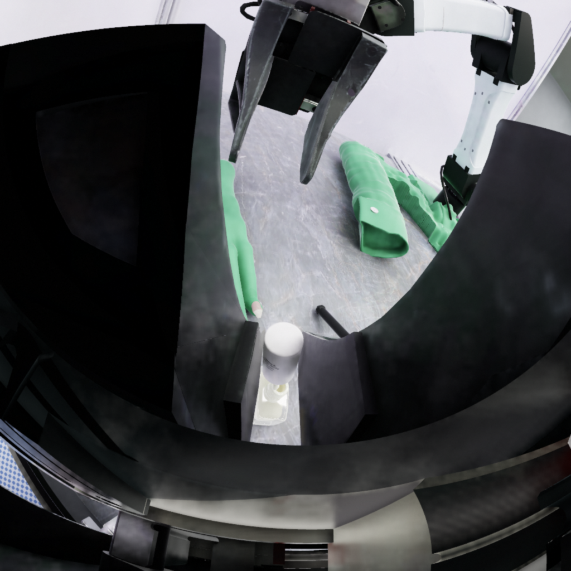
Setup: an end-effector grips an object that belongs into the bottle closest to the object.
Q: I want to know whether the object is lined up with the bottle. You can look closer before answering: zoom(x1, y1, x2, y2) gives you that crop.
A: zoom(240, 330, 340, 430)
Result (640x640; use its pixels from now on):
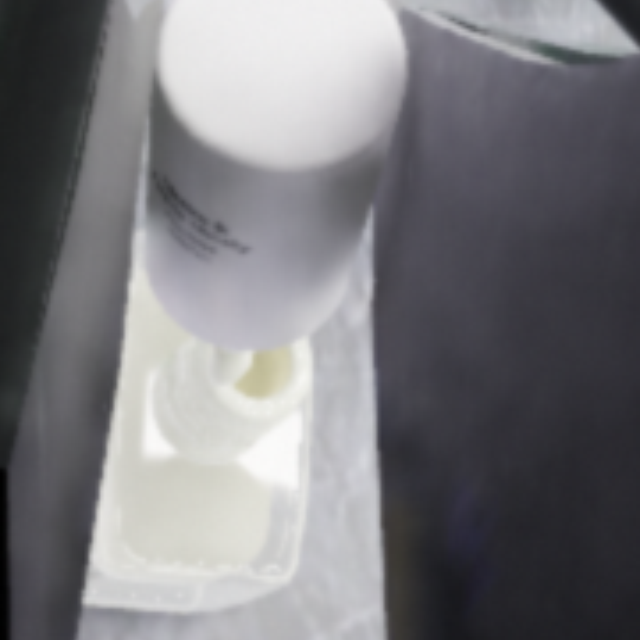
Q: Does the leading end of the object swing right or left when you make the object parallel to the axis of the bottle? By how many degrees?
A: Left, 16°
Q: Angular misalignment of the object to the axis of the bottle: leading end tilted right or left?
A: Right
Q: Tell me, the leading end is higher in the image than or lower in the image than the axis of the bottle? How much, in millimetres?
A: Lower, 2.2 mm
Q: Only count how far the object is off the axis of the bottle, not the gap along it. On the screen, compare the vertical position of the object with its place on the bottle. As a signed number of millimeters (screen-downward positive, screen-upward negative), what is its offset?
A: +2.2 mm
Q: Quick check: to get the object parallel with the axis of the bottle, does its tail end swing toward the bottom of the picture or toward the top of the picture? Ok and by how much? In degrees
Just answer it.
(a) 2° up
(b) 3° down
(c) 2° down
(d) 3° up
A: c
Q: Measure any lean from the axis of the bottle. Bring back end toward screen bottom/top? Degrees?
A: Toward screen bottom, 2°
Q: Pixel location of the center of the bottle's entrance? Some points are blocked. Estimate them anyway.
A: (259, 361)
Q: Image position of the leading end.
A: (228, 374)
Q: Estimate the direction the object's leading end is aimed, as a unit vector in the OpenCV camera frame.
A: [-0.09, 0.65, 0.76]
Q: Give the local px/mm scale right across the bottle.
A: 10.5
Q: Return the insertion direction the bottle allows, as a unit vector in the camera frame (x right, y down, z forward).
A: [-0.36, 0.59, 0.73]
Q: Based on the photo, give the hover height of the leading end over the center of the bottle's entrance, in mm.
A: 1.7 mm
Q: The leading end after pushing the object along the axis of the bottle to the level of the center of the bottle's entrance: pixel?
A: (221, 379)
